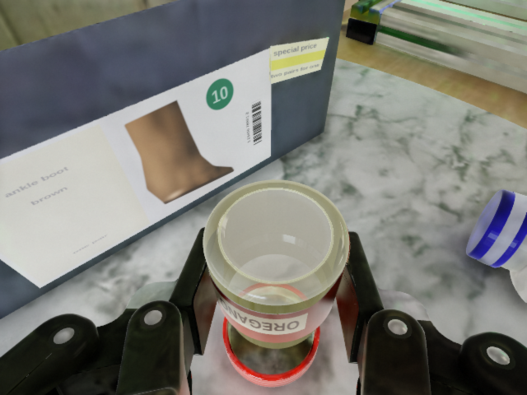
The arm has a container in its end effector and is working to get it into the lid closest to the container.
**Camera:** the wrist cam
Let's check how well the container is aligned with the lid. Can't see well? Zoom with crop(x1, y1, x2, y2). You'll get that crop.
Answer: crop(180, 145, 430, 395)
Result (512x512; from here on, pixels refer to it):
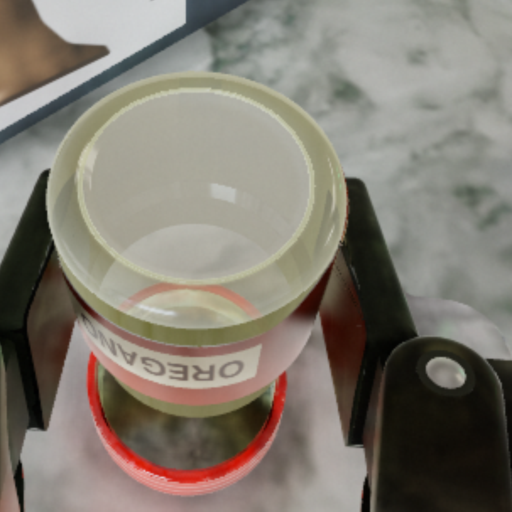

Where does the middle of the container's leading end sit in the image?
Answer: (194, 311)

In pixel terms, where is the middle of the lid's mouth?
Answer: (186, 370)

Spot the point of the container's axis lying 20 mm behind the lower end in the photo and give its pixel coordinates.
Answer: (194, 264)

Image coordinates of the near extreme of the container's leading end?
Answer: (195, 417)

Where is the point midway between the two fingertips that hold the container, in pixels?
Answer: (196, 210)

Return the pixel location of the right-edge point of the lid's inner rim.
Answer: (279, 371)

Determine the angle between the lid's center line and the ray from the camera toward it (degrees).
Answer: 19

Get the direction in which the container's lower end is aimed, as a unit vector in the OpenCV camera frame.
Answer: [0.03, 0.64, 0.76]

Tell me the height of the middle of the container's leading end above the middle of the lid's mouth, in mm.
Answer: 20.7

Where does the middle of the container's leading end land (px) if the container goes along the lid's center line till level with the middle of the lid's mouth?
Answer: (194, 349)

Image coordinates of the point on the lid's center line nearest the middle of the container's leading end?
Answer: (185, 334)

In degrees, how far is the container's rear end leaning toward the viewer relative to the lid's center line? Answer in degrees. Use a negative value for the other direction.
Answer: 0

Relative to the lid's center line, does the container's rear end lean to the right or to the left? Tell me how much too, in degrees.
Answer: 0 degrees

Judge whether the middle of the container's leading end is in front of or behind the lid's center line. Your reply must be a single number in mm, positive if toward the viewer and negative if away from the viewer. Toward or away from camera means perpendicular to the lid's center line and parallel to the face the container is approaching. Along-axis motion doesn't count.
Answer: -4.7

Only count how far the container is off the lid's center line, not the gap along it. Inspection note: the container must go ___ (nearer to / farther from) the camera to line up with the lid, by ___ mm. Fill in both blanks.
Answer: Nearer to, 4.7 mm
